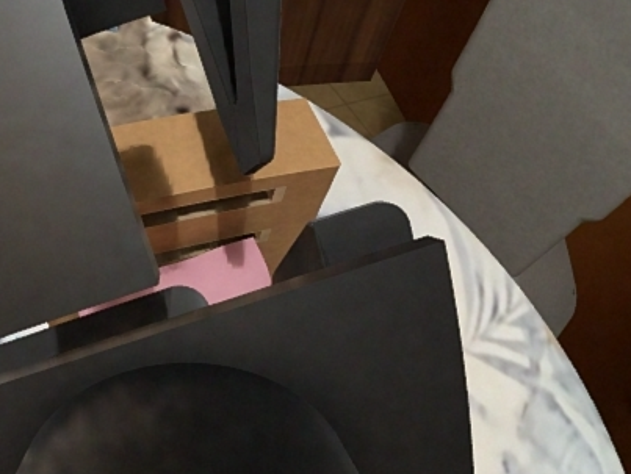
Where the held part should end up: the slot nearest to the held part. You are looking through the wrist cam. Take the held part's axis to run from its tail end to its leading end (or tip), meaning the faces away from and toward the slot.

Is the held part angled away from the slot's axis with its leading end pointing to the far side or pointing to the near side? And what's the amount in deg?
0°

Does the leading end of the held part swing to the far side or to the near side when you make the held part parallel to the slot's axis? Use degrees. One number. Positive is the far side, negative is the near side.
0

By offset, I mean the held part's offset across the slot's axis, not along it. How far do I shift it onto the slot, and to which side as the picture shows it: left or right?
1.7 mm to the right

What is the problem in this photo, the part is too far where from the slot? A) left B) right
A

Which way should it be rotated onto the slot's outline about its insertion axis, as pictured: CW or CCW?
CW

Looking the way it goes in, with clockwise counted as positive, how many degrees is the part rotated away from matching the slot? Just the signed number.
-14
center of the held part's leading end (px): (163, 267)
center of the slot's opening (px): (164, 257)
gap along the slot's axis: 4.7 mm
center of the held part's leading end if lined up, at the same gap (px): (168, 268)
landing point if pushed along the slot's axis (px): (159, 256)
